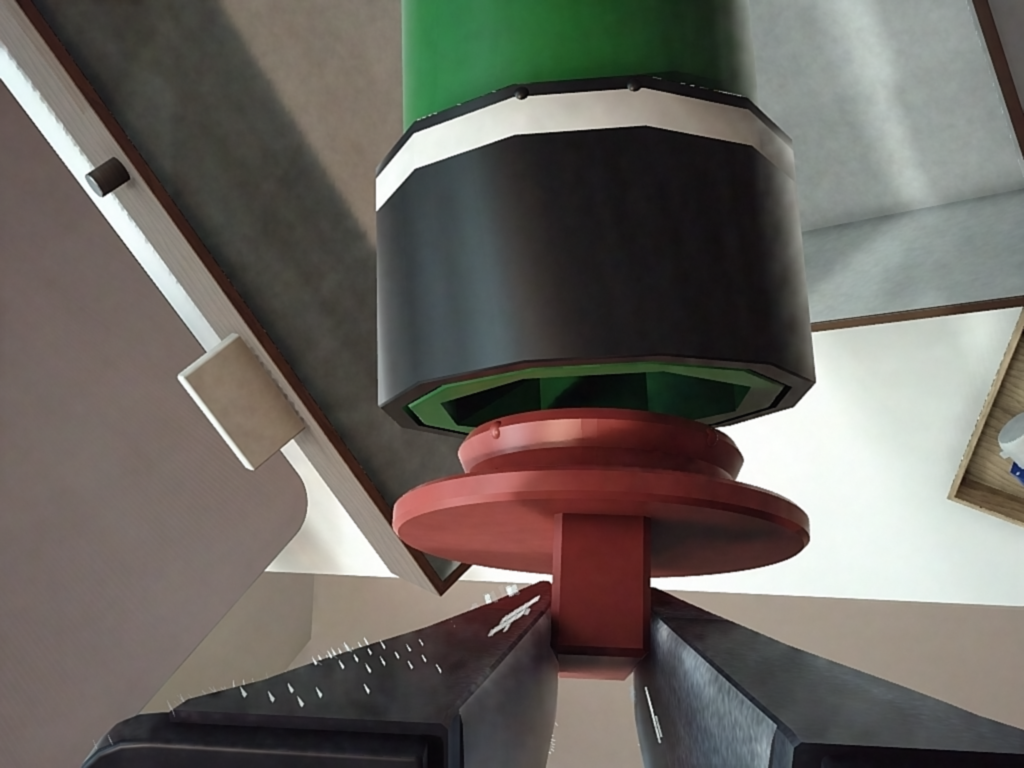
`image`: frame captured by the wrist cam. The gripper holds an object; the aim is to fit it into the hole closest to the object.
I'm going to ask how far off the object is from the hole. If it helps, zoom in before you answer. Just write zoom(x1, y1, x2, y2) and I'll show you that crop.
zoom(370, 188, 950, 768)
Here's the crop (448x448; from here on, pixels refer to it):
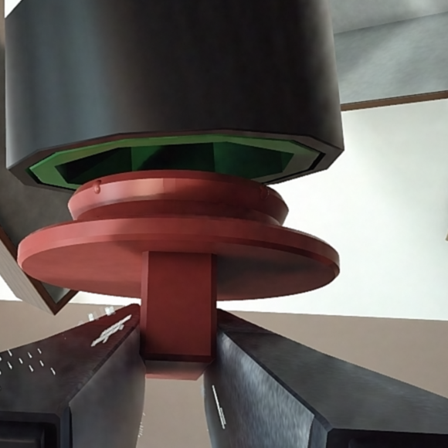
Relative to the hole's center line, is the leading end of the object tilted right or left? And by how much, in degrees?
right, 4°
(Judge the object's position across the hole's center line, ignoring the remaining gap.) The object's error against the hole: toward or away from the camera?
Away
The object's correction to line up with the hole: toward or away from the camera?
Toward
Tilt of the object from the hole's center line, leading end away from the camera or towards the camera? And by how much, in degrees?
away, 7°
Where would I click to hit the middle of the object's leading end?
(177, 202)
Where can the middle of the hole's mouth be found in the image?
(173, 169)
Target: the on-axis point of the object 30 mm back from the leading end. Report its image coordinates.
(174, 365)
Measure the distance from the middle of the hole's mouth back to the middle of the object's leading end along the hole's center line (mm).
5.8 mm
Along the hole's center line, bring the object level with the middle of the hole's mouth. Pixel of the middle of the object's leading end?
(175, 172)
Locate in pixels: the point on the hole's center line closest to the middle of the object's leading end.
(174, 200)
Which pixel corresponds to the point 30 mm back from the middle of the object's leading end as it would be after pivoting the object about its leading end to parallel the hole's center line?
(186, 366)
